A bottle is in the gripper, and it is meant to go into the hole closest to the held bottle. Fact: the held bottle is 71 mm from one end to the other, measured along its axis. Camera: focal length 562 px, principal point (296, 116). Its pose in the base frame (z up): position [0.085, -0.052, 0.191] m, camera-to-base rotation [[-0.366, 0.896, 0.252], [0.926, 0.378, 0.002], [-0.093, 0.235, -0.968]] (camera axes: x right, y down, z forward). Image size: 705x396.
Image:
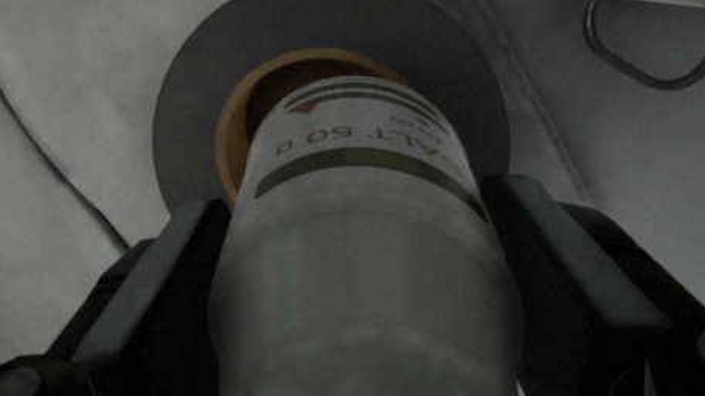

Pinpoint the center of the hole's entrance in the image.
(325, 156)
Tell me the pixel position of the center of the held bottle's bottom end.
(356, 177)
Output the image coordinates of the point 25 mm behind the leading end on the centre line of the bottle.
(359, 235)
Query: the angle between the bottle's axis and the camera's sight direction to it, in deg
23
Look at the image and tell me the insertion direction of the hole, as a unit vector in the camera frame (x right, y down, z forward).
[0.09, -0.23, 0.97]
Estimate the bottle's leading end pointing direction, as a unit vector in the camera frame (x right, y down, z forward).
[0.08, -0.28, 0.96]
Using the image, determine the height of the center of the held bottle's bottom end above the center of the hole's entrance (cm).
2.11
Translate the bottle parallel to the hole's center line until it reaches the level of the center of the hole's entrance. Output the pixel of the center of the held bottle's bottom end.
(355, 148)
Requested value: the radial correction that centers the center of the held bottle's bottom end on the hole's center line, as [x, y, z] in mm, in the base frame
[4.7, -6.0, 0.0]
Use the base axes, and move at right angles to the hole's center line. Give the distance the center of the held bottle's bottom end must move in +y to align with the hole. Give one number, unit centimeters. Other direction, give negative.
-0.60
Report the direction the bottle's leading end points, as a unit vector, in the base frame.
[-0.04, -0.03, -1.00]
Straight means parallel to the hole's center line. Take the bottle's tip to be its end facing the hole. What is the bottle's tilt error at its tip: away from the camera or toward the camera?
The tip is off by 3° toward the camera.
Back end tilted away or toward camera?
away
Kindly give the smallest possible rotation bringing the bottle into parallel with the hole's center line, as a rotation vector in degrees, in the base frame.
[2, -3, 0]
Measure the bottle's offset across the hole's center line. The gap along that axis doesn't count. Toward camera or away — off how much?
2.4 mm toward the camera.
